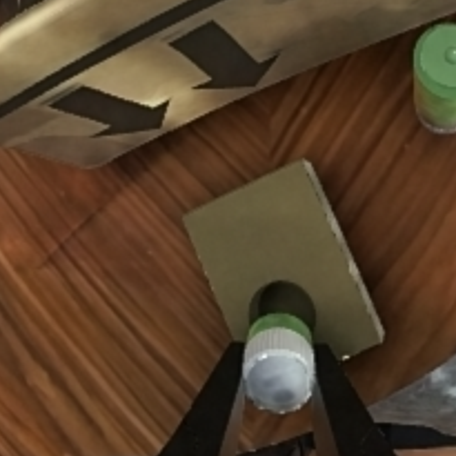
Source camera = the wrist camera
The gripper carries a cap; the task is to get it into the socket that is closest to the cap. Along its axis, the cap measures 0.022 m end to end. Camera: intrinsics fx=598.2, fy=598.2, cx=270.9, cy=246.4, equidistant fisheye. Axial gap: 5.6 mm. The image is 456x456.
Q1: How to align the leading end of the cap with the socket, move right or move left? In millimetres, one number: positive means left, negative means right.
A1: +1

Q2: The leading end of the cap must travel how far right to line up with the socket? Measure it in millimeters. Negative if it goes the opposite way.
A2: -1

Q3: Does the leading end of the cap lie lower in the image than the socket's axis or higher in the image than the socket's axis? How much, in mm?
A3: 7 mm lower

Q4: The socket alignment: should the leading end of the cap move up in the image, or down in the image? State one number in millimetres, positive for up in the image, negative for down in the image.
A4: +7

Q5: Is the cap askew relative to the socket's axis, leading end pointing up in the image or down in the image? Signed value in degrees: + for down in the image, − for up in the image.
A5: -20

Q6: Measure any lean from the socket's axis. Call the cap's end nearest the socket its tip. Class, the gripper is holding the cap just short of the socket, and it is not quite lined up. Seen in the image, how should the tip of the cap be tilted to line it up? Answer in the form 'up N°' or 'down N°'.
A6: down 20°

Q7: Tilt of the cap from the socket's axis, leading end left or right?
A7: Left
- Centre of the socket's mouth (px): (281, 316)
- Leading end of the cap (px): (279, 341)
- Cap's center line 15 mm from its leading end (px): (279, 371)
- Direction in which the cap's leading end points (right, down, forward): [0.02, -0.39, 0.92]
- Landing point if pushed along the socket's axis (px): (283, 337)
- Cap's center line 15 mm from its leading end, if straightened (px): (268, 352)
